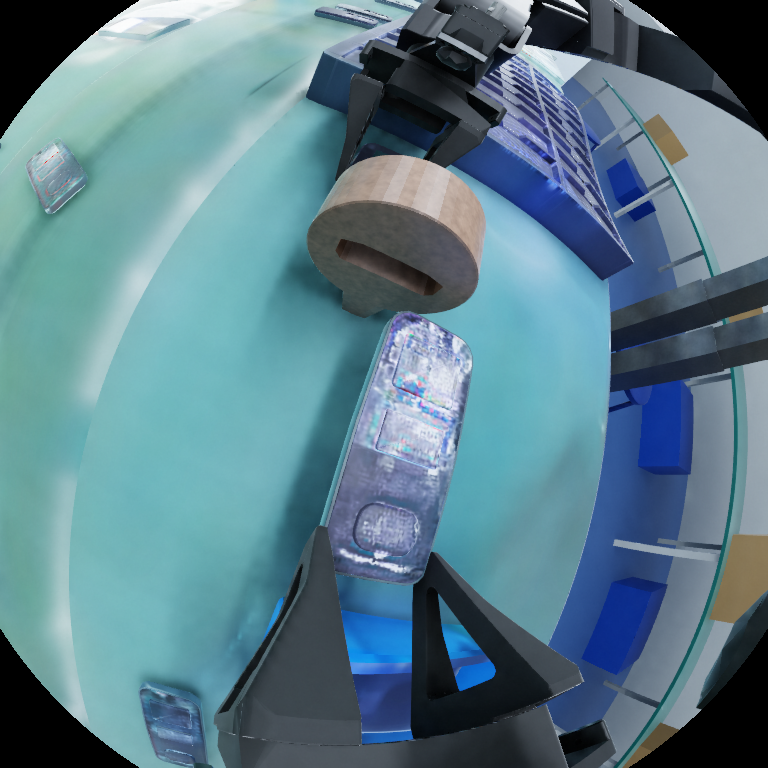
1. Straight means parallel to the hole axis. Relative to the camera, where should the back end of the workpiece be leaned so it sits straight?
Away from the camera

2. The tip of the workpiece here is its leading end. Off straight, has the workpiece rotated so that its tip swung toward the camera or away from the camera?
Away from the camera

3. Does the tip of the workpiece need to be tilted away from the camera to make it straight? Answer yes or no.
no

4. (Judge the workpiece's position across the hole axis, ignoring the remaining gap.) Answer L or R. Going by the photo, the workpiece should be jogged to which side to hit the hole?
L

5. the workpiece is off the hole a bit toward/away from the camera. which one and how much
away, 16.4 mm
